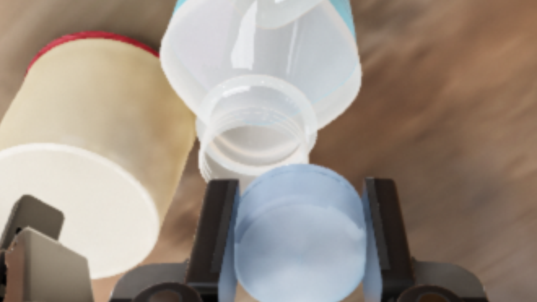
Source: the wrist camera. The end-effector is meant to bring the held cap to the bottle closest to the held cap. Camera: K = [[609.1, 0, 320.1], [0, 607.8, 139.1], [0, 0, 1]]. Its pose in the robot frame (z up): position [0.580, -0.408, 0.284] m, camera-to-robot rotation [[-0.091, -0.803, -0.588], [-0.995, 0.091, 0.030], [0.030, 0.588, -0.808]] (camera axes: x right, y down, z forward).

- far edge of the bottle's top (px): (252,206)
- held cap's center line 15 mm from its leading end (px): (300,256)
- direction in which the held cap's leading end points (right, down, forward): [-0.04, -0.40, 0.92]
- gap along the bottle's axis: 11.3 mm
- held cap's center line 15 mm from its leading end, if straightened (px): (300,268)
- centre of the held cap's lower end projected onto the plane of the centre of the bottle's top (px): (299,189)
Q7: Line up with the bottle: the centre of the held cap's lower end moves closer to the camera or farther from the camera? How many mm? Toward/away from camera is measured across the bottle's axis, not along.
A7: closer, 7.0 mm
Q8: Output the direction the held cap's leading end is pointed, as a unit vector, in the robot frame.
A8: [-0.21, 0.03, -0.98]
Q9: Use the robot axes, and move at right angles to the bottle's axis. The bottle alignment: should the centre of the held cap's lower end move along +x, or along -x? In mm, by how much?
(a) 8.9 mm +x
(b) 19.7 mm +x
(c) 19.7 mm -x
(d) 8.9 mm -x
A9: a
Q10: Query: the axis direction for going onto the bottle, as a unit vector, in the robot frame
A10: [0.00, 0.00, -1.00]
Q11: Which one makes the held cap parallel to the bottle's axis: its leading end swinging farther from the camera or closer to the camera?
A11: closer
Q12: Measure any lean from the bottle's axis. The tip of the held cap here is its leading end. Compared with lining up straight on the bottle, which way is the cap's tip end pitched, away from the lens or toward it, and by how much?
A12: Away from the lens, 12°
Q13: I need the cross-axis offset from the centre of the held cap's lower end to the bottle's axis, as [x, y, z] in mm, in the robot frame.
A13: [8.9, 10.4, 0.0]
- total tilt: 12 deg
